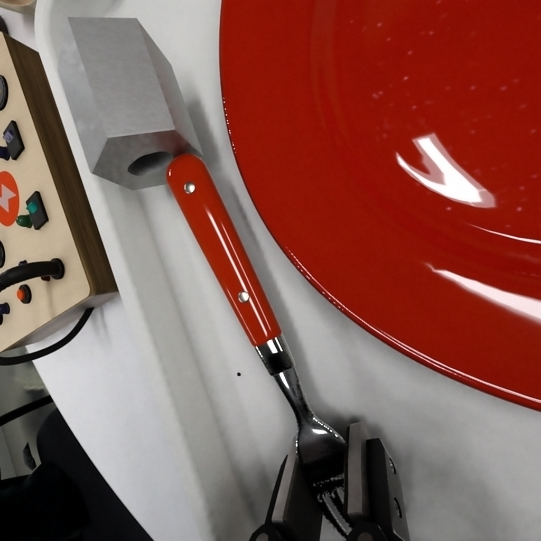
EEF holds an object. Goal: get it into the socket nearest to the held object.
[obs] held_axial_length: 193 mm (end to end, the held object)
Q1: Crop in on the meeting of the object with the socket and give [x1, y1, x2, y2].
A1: [100, 110, 290, 300]
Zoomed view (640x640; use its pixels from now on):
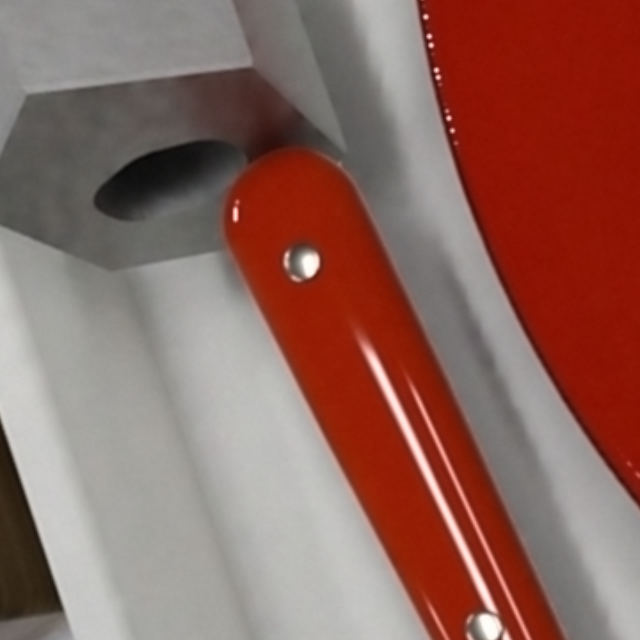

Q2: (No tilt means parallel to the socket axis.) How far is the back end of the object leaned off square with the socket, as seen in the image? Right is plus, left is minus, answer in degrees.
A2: 6°

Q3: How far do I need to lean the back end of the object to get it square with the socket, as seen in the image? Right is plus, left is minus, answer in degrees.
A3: -6°

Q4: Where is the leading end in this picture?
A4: (265, 161)

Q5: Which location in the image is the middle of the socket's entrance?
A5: (171, 182)

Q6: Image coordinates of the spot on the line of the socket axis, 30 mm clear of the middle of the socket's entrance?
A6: (245, 400)

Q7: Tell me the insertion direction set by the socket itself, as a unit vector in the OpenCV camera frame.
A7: [-0.34, -0.94, 0.07]

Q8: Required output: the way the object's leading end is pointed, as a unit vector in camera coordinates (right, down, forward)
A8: [-0.44, -0.90, 0.05]

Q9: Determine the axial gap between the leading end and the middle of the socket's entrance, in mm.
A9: 0.4

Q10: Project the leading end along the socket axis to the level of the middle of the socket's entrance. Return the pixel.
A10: (264, 158)

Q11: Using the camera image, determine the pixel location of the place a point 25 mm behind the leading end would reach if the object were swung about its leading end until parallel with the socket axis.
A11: (327, 338)
